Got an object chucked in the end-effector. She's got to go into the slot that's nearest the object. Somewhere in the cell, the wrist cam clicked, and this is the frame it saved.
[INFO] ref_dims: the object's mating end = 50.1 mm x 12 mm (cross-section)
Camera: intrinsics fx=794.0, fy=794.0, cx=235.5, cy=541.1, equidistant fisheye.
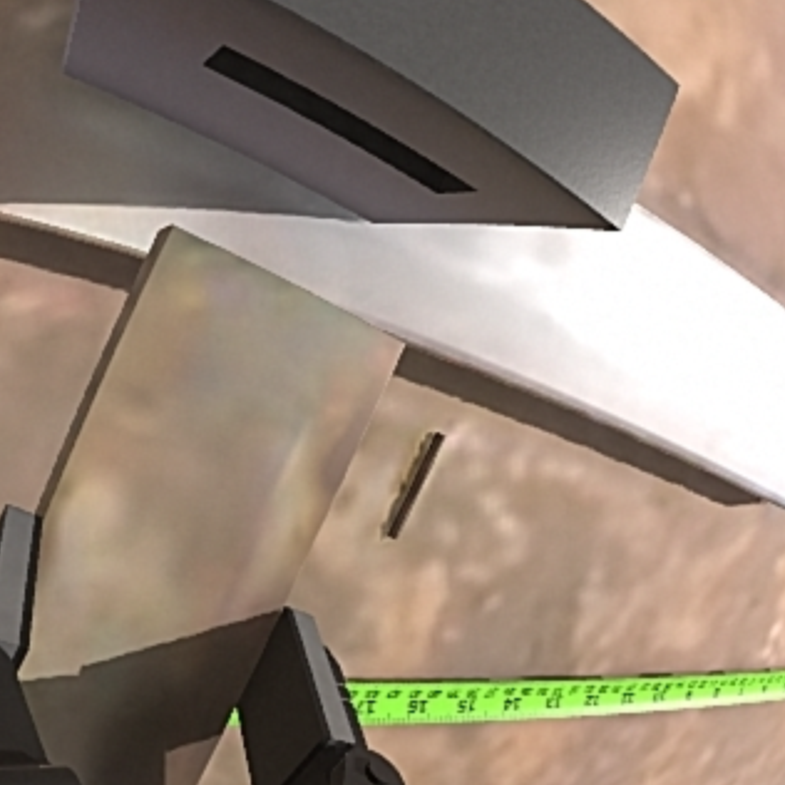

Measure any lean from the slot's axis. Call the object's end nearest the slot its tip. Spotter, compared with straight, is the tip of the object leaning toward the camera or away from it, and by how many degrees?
Away from the camera, 5°
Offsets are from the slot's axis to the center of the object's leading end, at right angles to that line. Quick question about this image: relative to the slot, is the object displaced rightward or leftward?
It's displaced rightward.
